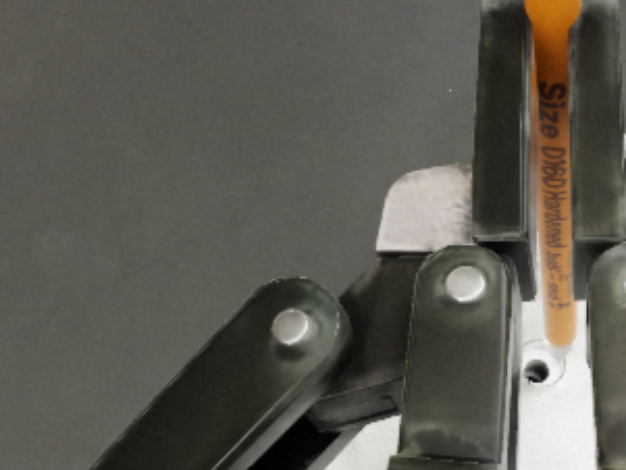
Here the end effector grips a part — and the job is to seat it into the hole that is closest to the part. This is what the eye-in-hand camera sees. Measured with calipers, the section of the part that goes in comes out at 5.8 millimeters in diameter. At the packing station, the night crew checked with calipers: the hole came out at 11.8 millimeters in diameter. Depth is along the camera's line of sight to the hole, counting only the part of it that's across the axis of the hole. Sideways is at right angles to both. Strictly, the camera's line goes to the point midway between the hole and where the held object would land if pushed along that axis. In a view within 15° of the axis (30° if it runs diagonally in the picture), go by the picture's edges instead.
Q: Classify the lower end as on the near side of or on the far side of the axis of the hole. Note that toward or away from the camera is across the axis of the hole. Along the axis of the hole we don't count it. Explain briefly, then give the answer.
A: Lower end at [561, 349], hole at [540, 362]
Gap along the axis ≈ 9.3 mm
Pushed straight in, it lands at [555, 361]
Its miss has a component of 7.0 px to the far side
Scale that way ≈ 3.66 px/mm
Offset = 7.0 / 3.66 = 1.9 mm
=> Far side
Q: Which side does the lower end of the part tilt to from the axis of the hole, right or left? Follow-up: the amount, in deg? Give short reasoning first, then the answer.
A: Lower end at [561, 349]
50 mm back along its center line: [558, 261]
If it were straight, that would be at [602, 264]
The difference has a component of 41.7 px left
At about 4.99 px/mm, that's 41.7 / 4.99 = 8.4 mm
Its rear end leans asin(8.4 / 50) = 10° that way, so its lower end points right
=> Right, 10 degrees
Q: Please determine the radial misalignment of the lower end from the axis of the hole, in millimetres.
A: 3.7 mm
